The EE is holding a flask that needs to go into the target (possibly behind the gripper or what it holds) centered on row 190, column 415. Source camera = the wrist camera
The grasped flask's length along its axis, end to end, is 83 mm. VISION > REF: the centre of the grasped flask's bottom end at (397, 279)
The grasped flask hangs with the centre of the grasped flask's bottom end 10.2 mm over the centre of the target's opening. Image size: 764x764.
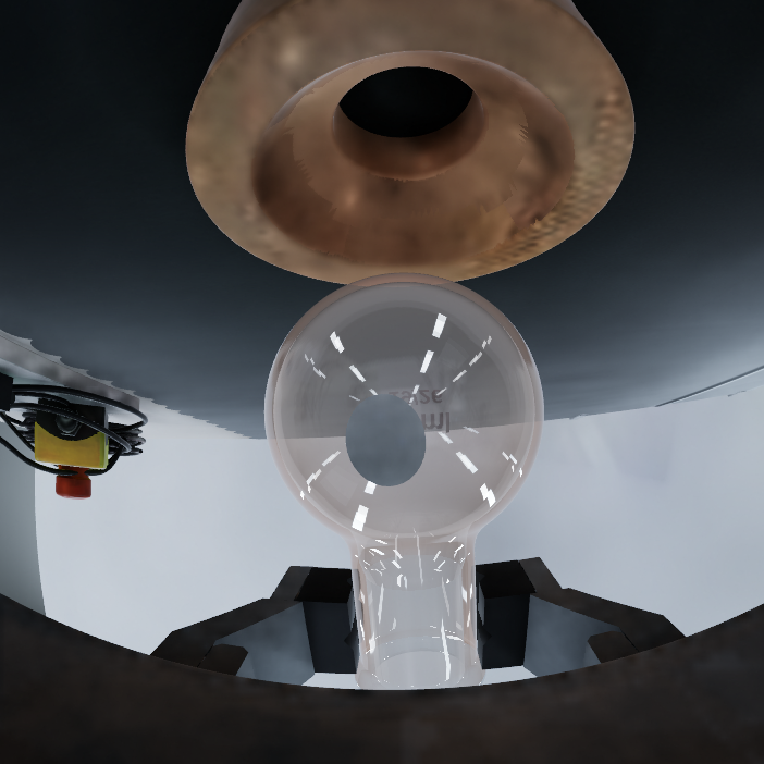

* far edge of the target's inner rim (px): (418, 267)
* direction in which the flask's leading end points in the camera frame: [-0.06, -0.99, 0.13]
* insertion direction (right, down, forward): [-0.08, -0.95, 0.30]
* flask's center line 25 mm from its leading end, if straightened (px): (406, 408)
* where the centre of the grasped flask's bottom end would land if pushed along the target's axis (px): (394, 235)
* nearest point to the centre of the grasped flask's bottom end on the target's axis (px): (420, 237)
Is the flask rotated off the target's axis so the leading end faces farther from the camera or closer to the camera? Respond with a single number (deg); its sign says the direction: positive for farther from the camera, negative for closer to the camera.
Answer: -10
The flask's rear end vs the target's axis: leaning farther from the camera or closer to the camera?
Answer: farther
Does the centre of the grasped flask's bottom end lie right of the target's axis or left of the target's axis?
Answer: left
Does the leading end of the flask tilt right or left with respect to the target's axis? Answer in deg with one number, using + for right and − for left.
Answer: 1
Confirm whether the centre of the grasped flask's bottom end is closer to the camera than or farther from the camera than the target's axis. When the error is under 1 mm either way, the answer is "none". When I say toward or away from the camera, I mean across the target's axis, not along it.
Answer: farther
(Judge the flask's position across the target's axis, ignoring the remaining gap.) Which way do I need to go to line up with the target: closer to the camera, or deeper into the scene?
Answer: Closer to the camera.
